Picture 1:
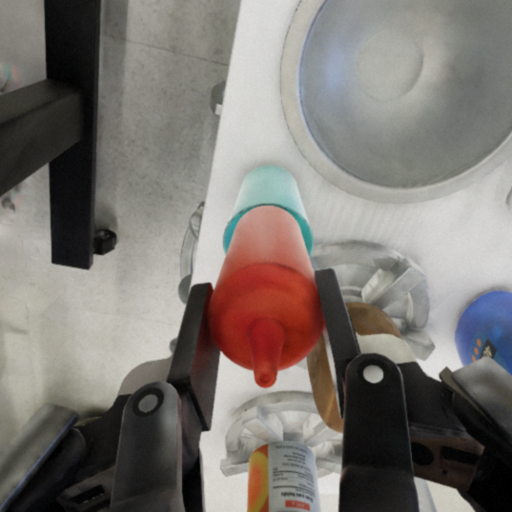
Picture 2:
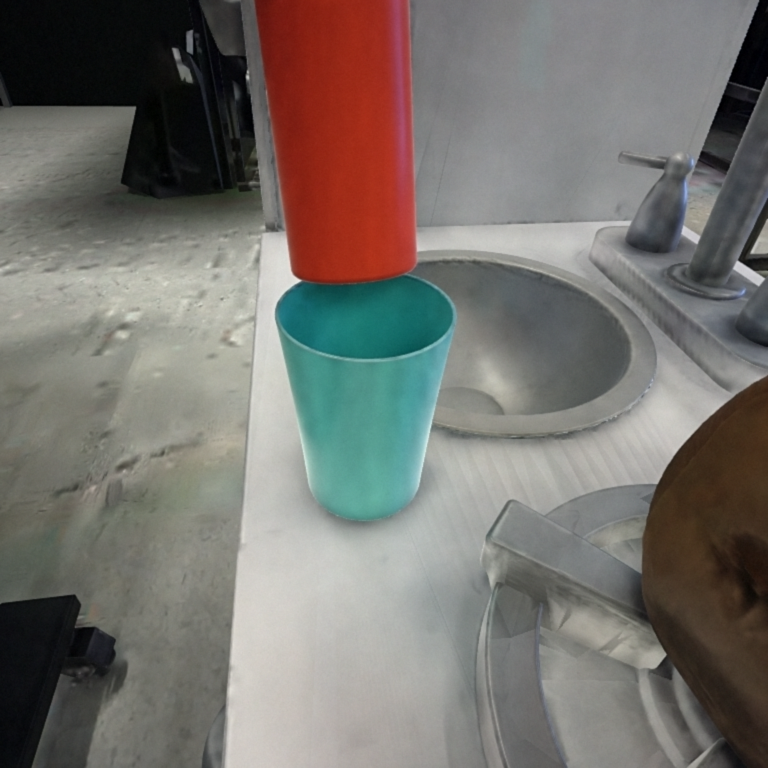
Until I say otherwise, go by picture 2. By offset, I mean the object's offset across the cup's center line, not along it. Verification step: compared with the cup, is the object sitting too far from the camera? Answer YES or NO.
YES

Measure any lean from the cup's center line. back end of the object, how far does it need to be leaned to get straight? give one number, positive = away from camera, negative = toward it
-15°

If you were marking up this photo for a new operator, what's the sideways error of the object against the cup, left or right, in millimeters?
Left, 3.2 mm

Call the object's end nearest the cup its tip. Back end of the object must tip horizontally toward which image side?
Right

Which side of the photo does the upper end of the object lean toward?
The left.

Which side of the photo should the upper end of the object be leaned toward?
The right.
